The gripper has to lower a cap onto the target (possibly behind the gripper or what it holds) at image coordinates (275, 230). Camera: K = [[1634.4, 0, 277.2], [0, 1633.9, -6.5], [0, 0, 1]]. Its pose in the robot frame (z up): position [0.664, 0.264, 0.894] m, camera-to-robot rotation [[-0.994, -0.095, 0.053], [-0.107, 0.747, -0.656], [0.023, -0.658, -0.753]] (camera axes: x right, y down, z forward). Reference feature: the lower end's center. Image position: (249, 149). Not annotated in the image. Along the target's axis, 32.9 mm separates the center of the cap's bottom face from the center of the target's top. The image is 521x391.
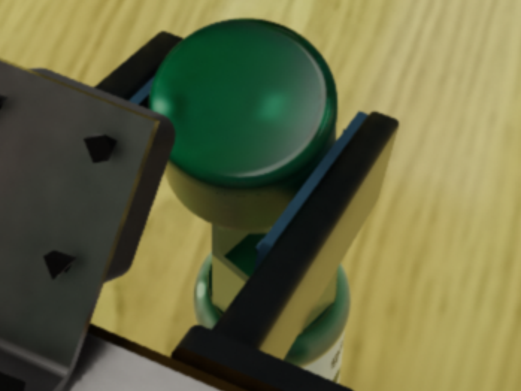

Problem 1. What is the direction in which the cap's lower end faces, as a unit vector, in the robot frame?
[-0.04, -0.20, -0.98]
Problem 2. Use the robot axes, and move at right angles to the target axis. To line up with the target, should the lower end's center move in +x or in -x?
-x
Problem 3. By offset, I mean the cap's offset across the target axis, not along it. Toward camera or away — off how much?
2.7 mm toward the camera.
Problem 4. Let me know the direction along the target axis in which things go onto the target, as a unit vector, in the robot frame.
[0.00, 0.00, -1.00]
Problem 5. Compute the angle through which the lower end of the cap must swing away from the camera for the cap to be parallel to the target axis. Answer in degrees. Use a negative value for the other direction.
-11
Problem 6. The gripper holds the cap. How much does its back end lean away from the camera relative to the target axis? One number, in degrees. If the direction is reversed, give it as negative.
-11
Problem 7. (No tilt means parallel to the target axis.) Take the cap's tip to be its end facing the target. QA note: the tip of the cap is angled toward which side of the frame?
Right
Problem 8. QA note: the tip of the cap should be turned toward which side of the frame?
Left
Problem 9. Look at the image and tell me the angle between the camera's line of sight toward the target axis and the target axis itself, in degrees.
33
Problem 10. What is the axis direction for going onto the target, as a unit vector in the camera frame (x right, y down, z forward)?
[-0.02, 0.66, 0.75]
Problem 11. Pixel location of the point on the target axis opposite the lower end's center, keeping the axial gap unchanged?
(279, 139)
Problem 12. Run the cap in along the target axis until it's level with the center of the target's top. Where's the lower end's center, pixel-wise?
(247, 240)
